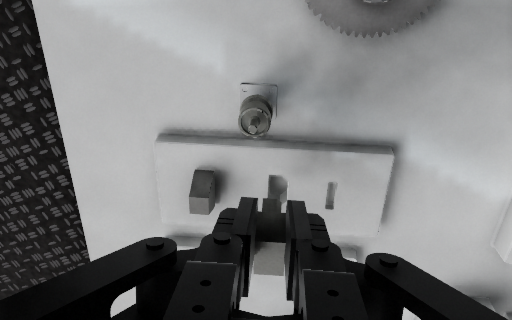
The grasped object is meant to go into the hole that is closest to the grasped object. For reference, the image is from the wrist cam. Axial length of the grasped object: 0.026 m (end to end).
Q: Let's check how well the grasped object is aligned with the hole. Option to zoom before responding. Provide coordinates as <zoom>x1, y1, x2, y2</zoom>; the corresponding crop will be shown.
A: <zoom>210, 100, 400, 290</zoom>
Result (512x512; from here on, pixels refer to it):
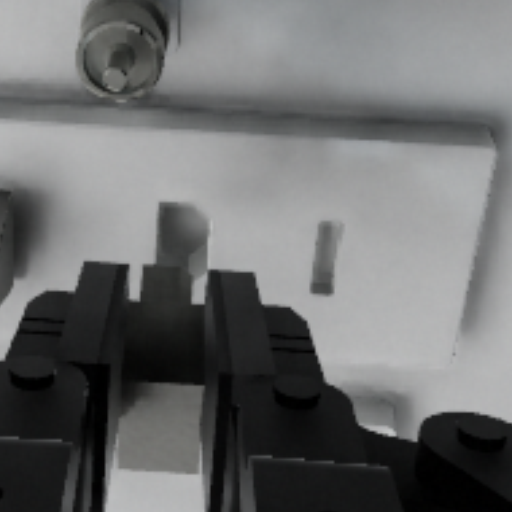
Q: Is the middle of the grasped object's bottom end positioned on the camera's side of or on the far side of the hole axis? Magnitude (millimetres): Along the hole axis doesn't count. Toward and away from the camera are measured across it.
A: Camera's side, 5 mm
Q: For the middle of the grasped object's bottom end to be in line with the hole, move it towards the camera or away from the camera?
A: Away
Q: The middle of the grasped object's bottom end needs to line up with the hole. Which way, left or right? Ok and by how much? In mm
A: Right, 2 mm
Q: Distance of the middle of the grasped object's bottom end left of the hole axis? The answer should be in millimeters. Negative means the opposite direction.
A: 2
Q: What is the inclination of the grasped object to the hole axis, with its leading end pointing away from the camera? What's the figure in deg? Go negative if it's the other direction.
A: -11
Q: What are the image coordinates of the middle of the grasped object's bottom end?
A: [166, 301]
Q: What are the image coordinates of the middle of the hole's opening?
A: [183, 245]
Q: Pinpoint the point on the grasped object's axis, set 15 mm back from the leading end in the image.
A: [162, 372]
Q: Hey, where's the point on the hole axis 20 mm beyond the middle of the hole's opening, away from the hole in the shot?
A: [180, 308]
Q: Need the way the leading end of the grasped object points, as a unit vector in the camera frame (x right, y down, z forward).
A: [0.07, -0.63, 0.78]
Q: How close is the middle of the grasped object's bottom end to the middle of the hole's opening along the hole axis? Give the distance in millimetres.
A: 25 mm
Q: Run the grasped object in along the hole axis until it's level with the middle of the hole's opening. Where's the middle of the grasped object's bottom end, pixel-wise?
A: [171, 221]
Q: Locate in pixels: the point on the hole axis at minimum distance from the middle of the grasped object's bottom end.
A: [179, 328]
